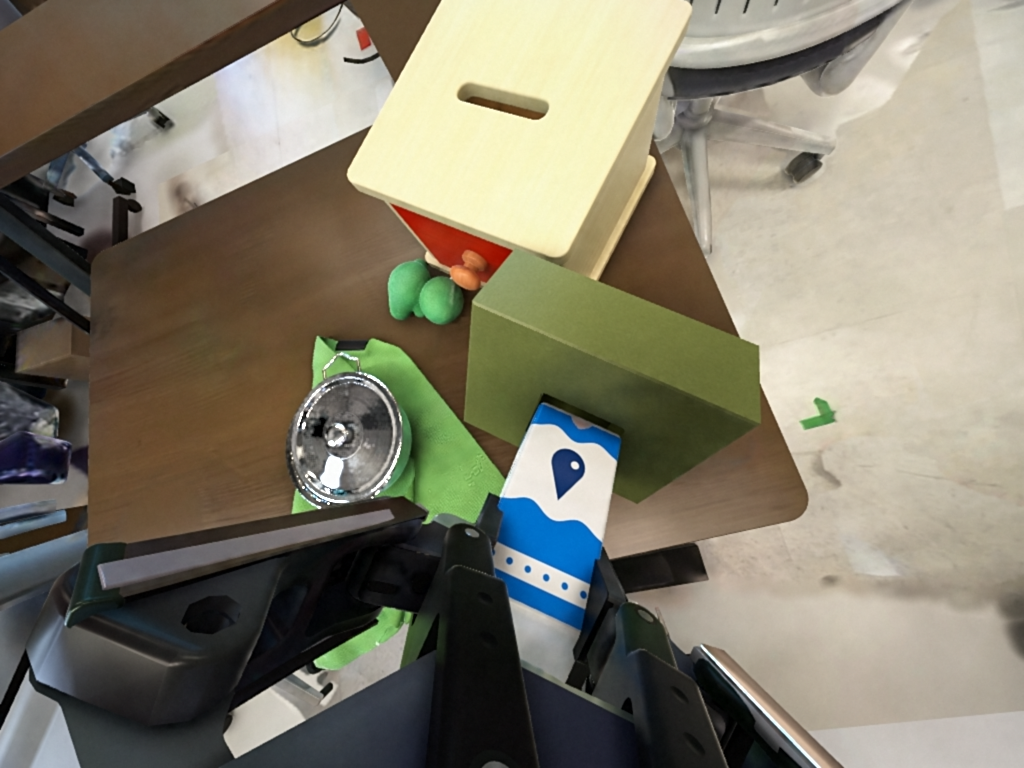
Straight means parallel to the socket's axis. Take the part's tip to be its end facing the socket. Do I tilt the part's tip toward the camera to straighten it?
Yes.

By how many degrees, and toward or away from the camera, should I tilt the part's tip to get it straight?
4 degrees, toward the camera.

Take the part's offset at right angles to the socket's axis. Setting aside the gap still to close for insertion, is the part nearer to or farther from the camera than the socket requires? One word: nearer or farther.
farther

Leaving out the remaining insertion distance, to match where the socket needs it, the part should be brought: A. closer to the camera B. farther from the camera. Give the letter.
A

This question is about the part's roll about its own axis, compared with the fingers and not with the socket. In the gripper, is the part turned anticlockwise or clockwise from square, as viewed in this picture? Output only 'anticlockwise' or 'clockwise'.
anticlockwise

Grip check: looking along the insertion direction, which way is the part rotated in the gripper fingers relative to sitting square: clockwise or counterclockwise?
Counterclockwise

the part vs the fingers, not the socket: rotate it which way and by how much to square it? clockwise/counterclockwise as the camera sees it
clockwise, 2°

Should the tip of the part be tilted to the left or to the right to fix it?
The tip should be tilted to the right.
